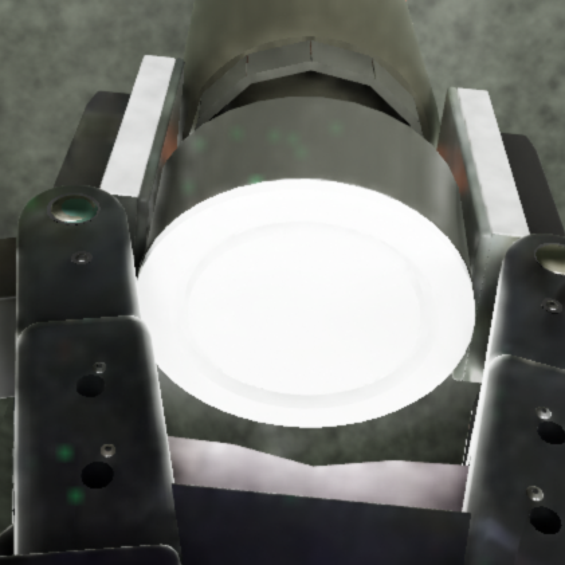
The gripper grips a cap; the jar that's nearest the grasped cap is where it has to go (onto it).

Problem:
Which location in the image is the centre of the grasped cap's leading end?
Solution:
(306, 217)
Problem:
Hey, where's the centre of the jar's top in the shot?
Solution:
(307, 174)
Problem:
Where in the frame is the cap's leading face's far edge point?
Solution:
(313, 324)
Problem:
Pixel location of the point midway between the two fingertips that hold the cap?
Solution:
(308, 125)
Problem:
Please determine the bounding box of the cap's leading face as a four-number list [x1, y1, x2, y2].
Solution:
[153, 95, 461, 323]
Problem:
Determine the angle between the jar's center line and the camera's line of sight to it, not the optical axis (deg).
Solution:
31.7°
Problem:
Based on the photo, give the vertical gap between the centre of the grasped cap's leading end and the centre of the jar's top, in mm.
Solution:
10.3 mm
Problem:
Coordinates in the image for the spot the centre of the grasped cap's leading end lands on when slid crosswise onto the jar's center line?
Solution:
(309, 216)
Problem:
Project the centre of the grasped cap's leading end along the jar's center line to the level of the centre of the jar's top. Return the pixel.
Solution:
(305, 175)
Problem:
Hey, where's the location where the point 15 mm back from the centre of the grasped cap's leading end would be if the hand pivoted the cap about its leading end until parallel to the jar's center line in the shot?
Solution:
(310, 289)
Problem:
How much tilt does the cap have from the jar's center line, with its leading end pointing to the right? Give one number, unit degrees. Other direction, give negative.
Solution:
3.2
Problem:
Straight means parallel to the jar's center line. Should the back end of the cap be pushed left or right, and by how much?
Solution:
Right, 3.2°
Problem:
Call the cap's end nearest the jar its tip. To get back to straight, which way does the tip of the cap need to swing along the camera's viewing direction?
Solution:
Away from the camera
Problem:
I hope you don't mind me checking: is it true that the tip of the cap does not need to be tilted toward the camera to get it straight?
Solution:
Yes
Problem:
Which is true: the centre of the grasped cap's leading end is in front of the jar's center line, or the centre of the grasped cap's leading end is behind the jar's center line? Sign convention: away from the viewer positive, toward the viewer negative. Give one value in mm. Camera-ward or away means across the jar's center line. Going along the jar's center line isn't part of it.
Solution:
0.2
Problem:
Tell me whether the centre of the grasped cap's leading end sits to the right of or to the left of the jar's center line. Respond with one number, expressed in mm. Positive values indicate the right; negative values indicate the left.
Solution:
-0.3
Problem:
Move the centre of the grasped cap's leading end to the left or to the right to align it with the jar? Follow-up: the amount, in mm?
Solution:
Right, 0.3 mm
